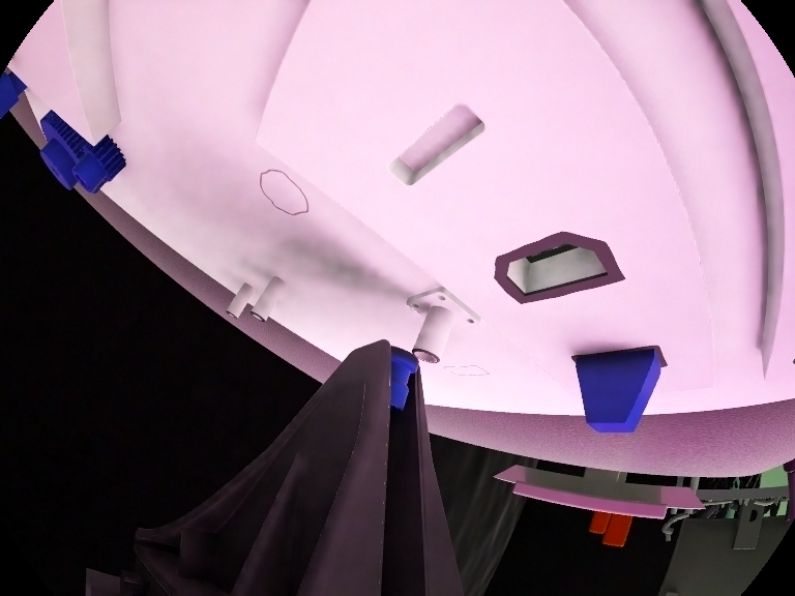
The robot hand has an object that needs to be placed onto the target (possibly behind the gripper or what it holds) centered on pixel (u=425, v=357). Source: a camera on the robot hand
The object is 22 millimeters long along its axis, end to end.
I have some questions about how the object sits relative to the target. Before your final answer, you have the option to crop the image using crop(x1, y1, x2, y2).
crop(350, 300, 470, 420)
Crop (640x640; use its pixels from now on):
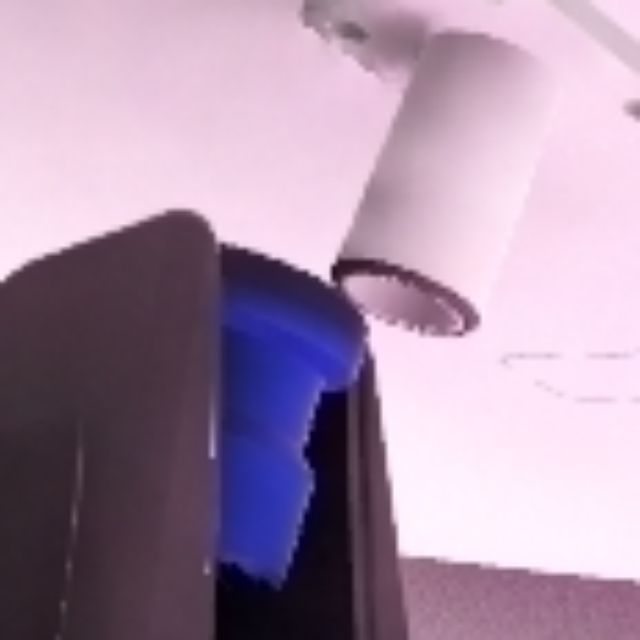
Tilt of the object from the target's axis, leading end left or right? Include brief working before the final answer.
Leading end at (246, 288)
10 mm back along its center line: (188, 467)
If it were straight, that would be at (171, 461)
The difference has a component of 18.1 px right
At about 19.82 px/mm, that's 18.1 / 19.82 = 0.9 mm
Its rear end leans asin(0.9 / 10) = 5° that way, so its leading end points left
=> Left
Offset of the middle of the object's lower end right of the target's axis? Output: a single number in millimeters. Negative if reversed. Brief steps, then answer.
Leading end at (246, 288), target at (401, 305)
Gap along the axis ≈ 2.5 mm
Pushed straight on, it lands at (264, 247)
Its miss has a component of 148.7 px left
Scale that way ≈ 18.95 px/mm
Offset = 148.7 / 18.95 = 7.8 mm
=> -7.8
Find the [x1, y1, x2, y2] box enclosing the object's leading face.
[122, 231, 372, 340]
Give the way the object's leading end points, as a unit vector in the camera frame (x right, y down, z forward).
[0.29, -0.84, 0.46]
